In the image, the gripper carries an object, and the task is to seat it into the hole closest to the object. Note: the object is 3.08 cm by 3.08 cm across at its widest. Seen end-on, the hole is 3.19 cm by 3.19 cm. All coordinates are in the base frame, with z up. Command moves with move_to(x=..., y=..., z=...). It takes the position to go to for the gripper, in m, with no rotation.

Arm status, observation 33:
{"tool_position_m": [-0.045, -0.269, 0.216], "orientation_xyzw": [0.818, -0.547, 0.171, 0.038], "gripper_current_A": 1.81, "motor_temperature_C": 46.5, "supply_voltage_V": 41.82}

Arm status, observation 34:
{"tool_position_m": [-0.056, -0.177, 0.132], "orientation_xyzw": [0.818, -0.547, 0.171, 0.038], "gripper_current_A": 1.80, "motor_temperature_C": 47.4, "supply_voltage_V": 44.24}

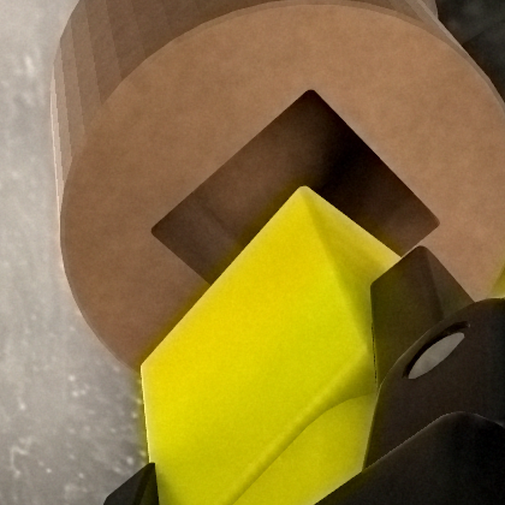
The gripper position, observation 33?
[-0.045, -0.269, 0.216]
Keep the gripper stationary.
move_to(x=-0.056, y=-0.177, z=0.132)
